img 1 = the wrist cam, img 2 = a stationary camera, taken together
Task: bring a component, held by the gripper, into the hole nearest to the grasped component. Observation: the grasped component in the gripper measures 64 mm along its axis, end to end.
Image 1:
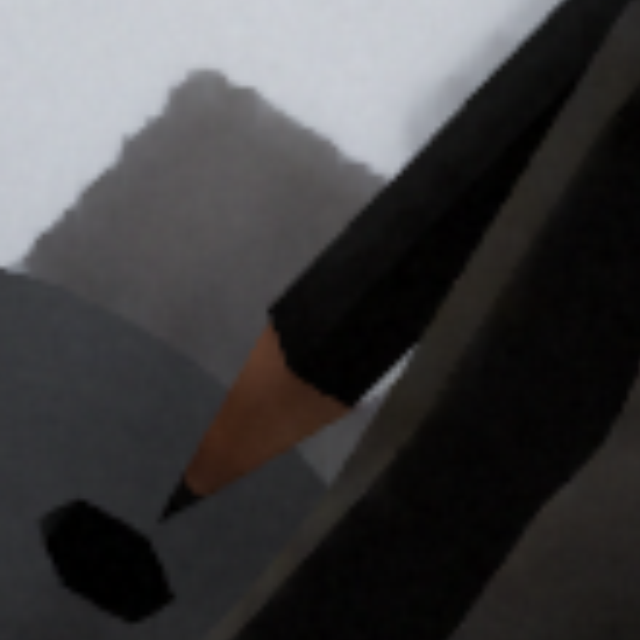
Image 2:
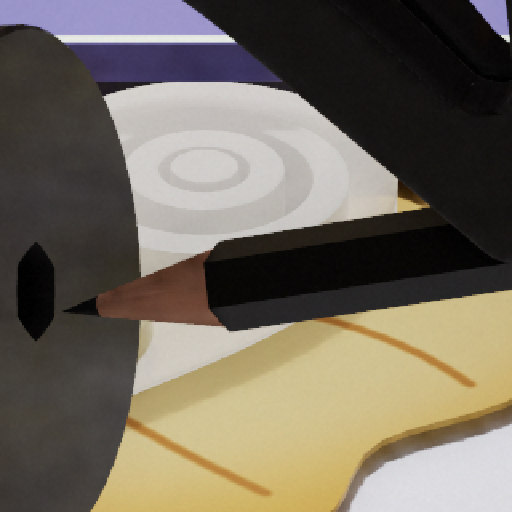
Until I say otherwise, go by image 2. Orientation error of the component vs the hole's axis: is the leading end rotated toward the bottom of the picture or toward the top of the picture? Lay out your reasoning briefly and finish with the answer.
Leading end at [61, 311]
30 mm back along its center line: [371, 263]
If it were straight, that would be at [383, 311]
The difference has a component of 47.5 px toward the top of the picture
At about 11.82 px/mm, that's 47.5 / 11.82 = 4.0 mm
Its rear end leans asin(4.0 / 30) = 8° that way, so its leading end points toward the bottom of the picture
Answer: down
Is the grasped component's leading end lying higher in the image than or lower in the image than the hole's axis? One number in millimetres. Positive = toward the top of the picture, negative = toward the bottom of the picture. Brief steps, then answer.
Leading end at [61, 311], hole at [36, 291]
Gap along the axis ≈ 2.7 mm
Pushed straight in, it lands at [33, 311]
Its miss has a component of 20.4 px toward the bottom of the picture
Scale that way ≈ 11.4 px/mm
Offset = 20.4 / 11.4 = 1.8 mm
Answer: -1.8
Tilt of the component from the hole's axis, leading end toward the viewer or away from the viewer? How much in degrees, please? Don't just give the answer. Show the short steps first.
If it were straight, the component would be seen about 65° from end-on
It's seen about 62° from end-on
Its rear end leans 65 - 62 = 3° toward the viewer, so its leading end points away from the viewer
Answer: 3° away
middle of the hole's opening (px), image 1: [106, 560]
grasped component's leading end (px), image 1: [157, 523]
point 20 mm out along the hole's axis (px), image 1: [329, 306]
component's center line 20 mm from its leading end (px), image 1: [374, 301]
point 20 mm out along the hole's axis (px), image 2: [246, 290]
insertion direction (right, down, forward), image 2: [-0.93, -0.01, 0.37]
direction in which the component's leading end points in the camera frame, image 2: [-0.90, 0.13, 0.43]
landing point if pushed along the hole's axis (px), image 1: [128, 556]
